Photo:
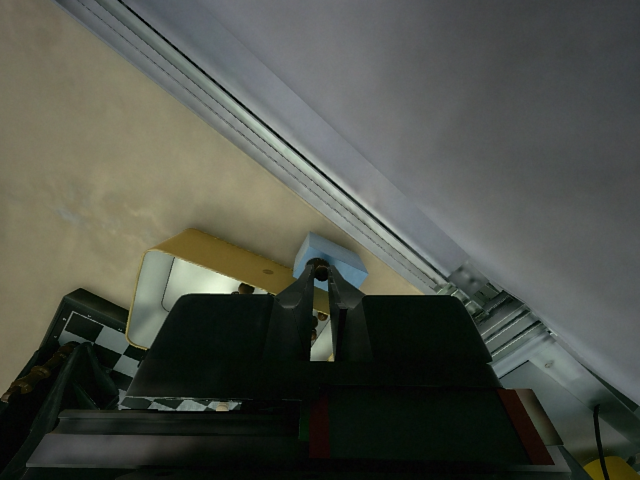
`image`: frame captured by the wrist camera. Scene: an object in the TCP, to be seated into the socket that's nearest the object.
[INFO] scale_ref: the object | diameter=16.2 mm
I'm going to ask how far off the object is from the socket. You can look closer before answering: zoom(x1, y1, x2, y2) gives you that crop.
zoom(270, 230, 370, 330)
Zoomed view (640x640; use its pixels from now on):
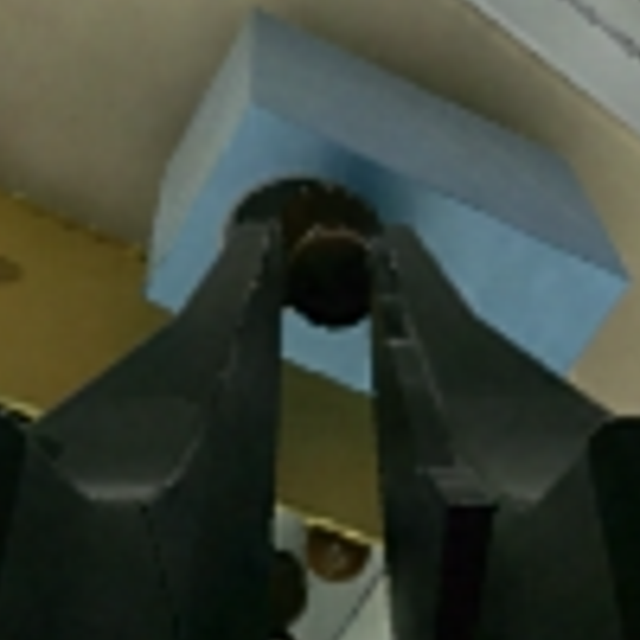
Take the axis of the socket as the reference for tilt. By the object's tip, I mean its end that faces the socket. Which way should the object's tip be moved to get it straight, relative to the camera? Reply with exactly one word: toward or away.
toward
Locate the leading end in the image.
(325, 241)
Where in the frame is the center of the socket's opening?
(296, 244)
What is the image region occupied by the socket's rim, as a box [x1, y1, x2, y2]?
[223, 178, 369, 307]
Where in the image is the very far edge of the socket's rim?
(301, 307)
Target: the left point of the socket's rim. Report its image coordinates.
(223, 249)
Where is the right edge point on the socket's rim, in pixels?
(370, 239)
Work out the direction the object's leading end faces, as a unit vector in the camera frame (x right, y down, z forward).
[-0.04, -0.05, 1.00]
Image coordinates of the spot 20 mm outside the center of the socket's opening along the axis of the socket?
(300, 323)
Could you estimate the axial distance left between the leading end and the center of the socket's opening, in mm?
3.4 mm
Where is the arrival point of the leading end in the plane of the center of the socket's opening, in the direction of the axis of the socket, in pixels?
(324, 229)
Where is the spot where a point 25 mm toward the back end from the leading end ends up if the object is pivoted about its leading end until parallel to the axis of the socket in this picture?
(335, 346)
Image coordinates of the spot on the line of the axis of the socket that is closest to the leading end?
(297, 256)
